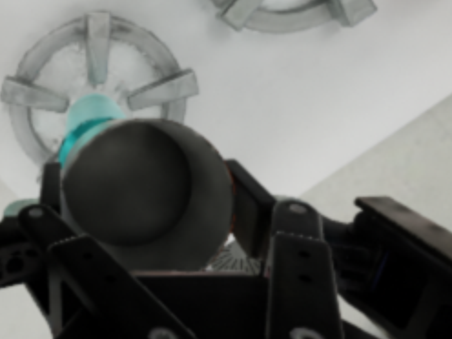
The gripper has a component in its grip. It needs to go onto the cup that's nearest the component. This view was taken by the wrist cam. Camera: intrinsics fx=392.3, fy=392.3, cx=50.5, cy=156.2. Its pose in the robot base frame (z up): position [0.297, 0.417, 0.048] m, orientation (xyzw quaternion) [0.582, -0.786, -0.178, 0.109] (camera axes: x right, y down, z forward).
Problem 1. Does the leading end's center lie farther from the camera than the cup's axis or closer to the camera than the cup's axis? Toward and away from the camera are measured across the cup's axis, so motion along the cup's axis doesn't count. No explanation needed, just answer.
farther

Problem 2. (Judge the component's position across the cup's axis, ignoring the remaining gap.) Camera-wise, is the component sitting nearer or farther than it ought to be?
farther

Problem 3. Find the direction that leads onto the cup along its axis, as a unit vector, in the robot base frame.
[0.00, 0.00, -1.00]

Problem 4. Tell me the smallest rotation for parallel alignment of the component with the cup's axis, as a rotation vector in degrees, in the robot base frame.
[-5, -18, 0]

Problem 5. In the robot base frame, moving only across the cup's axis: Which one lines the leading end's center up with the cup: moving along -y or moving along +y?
+y

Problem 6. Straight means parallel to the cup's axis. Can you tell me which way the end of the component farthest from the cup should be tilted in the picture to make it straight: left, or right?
Left

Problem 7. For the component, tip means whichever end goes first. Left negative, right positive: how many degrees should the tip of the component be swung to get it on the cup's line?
4.6°

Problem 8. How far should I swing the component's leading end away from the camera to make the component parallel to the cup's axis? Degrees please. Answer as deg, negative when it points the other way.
-17.9

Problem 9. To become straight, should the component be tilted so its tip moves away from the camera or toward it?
It should be tilted so its tip moves toward the camera.

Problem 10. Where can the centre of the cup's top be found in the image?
(103, 160)

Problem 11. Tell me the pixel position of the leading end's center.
(124, 182)

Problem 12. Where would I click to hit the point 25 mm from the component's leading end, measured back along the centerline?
(133, 191)

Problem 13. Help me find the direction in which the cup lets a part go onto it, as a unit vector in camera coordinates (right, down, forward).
[0.04, -0.41, 0.91]

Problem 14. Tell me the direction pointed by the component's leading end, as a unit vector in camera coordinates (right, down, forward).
[0.04, -0.10, 0.99]

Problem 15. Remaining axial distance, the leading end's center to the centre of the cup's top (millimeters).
13 mm

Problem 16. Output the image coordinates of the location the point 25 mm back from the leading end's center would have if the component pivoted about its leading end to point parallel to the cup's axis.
(132, 208)

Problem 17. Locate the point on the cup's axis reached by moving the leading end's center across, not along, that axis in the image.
(105, 171)

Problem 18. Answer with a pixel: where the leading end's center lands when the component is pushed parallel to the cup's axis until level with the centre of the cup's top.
(121, 171)
